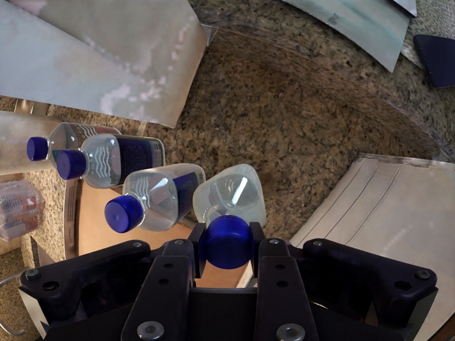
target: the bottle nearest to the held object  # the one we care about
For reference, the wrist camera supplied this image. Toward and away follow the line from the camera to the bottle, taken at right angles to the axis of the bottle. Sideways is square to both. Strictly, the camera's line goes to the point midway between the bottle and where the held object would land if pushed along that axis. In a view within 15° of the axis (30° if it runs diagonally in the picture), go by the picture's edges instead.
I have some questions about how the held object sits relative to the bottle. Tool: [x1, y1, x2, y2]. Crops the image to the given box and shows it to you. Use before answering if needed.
[170, 190, 270, 290]
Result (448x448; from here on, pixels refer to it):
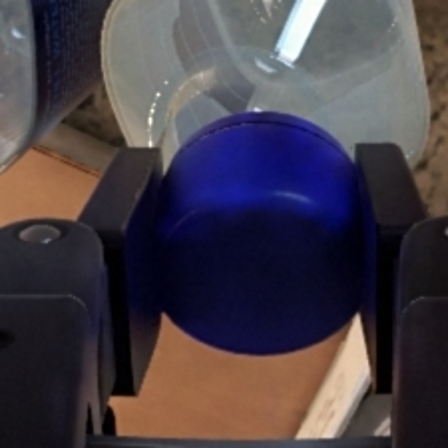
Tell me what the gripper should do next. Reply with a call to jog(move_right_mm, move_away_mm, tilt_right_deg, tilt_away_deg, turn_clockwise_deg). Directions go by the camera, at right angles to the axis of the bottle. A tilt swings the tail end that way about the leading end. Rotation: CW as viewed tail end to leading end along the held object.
jog(-6.4, 3.1, -10, -9, 0)
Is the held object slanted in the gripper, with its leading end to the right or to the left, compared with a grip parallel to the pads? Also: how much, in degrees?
0°
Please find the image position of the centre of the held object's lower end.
(262, 190)
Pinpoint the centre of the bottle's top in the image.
(220, 178)
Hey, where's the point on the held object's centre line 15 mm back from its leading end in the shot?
(260, 253)
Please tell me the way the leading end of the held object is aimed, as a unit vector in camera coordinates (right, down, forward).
[0.02, -0.30, 0.95]
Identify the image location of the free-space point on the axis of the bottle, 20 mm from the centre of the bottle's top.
(194, 234)
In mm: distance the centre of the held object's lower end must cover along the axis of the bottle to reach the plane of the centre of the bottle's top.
5.1 mm
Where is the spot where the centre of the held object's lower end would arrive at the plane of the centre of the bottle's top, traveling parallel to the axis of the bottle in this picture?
(266, 177)
